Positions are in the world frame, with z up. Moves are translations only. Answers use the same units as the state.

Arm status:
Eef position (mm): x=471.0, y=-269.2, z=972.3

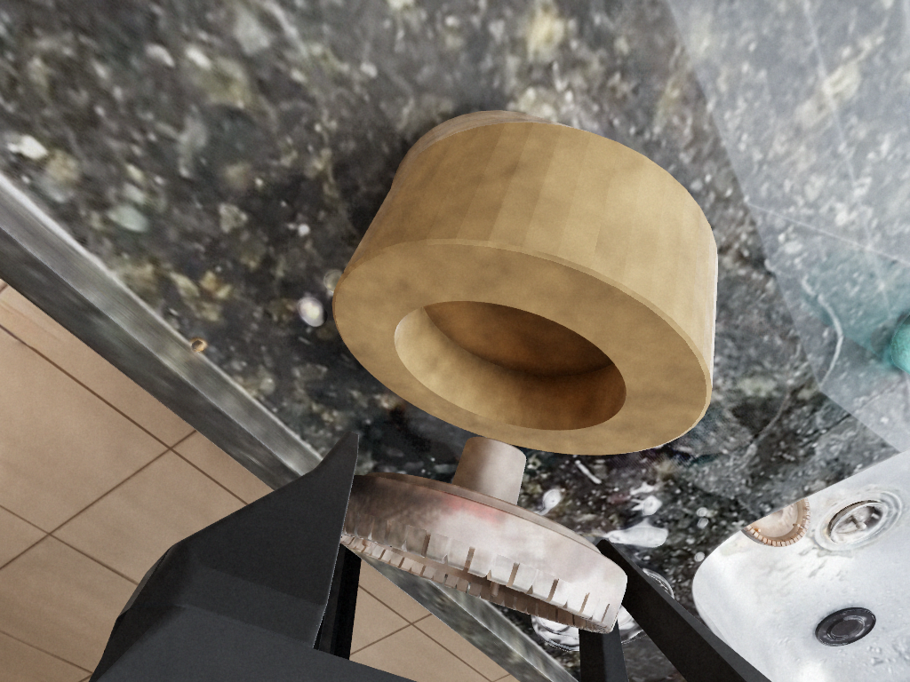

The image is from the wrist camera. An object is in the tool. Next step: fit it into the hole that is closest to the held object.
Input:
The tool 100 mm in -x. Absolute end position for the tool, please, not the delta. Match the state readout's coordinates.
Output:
x=371.0, y=-269.2, z=972.3
